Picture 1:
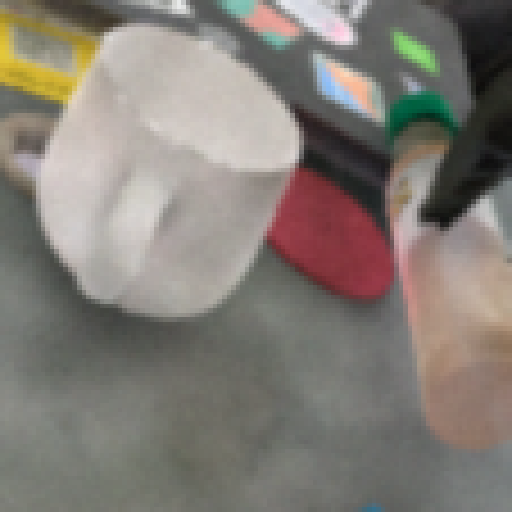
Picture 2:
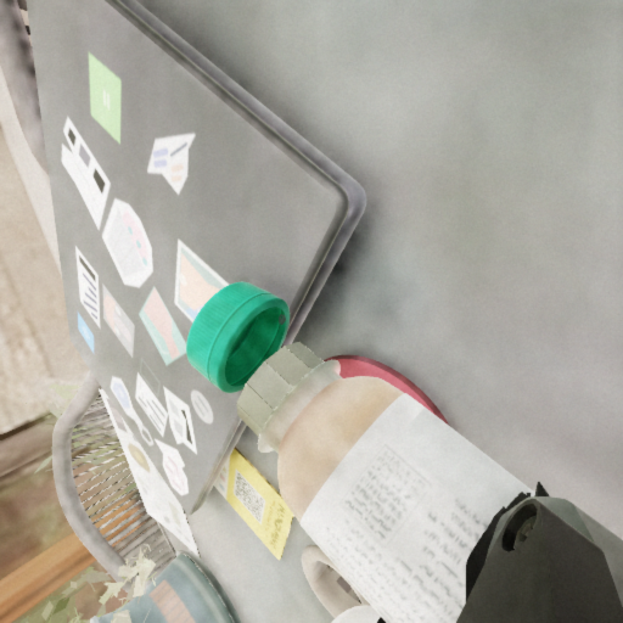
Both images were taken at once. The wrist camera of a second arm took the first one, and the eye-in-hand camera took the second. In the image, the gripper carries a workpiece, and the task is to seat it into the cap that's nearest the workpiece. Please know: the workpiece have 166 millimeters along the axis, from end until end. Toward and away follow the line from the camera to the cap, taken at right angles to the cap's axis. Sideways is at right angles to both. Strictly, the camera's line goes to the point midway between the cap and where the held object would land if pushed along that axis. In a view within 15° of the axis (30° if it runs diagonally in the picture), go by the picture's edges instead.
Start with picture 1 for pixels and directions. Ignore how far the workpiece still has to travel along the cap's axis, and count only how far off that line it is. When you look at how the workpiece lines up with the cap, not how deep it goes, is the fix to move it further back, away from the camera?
Yes
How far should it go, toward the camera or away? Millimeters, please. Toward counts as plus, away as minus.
-7.1 mm
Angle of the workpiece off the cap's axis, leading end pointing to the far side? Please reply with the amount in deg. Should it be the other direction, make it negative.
+8
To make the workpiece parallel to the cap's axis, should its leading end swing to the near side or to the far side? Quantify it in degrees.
near side, 8°
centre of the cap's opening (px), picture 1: (425, 143)
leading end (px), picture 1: (423, 151)
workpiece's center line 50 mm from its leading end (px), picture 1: (441, 215)
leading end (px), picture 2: (273, 380)
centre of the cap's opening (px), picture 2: (257, 347)
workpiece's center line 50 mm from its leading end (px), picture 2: (381, 480)
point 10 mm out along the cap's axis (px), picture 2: (278, 360)
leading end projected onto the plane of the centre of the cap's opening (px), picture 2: (250, 364)
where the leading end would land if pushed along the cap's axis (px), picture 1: (418, 134)
